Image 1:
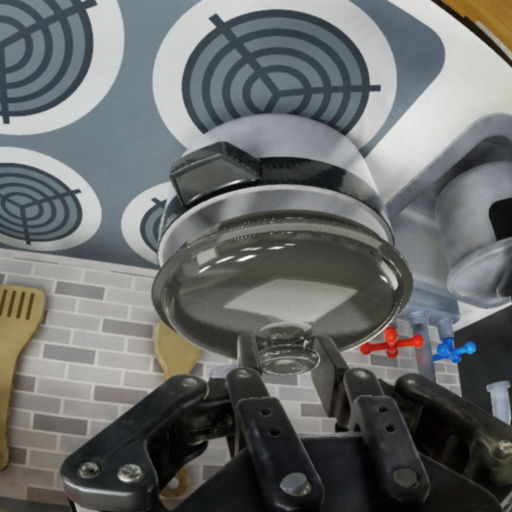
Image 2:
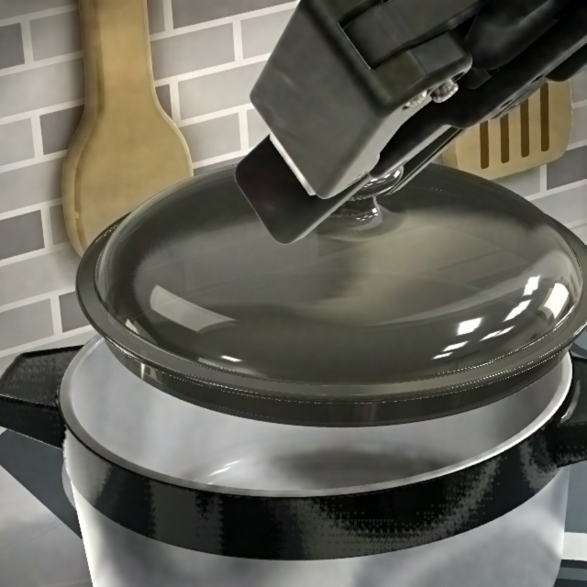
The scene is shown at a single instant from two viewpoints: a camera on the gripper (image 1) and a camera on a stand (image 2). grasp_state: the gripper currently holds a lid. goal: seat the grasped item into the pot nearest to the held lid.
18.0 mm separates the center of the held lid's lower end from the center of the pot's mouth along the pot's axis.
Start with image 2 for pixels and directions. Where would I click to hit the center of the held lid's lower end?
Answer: (337, 310)

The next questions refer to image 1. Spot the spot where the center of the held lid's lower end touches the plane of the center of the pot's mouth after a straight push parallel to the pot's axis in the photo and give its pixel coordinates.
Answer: (280, 257)

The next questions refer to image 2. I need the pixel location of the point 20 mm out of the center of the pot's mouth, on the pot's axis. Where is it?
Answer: (310, 294)

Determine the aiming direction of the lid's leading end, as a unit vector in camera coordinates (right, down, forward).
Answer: [0.00, 0.90, 0.45]

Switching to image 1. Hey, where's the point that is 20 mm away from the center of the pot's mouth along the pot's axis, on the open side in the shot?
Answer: (278, 300)

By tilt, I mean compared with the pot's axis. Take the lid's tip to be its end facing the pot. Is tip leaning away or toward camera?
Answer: away

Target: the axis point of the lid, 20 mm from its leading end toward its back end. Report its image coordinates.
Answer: (284, 327)

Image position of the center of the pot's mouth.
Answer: (276, 266)

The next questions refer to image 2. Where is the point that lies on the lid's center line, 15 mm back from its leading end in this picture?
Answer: (338, 253)

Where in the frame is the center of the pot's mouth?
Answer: (315, 369)

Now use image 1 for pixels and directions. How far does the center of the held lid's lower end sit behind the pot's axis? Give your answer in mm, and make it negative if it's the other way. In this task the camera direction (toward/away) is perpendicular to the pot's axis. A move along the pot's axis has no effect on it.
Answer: -8

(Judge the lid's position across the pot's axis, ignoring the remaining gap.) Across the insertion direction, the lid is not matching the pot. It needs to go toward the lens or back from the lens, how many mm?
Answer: Back from the lens, 8 mm.

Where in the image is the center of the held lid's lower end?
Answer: (282, 289)

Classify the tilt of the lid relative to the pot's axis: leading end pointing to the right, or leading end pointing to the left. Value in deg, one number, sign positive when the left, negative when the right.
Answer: 1

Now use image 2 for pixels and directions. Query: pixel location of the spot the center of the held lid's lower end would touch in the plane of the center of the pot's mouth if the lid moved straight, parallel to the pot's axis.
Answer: (341, 379)

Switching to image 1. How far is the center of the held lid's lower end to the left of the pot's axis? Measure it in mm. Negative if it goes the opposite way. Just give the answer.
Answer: -2

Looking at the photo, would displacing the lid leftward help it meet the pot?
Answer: Yes

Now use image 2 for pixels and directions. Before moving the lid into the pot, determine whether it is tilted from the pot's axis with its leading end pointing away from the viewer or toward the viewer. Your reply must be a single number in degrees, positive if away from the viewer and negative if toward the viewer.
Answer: 3

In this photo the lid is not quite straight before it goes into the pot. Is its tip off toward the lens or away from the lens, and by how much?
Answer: Away from the lens, 3°
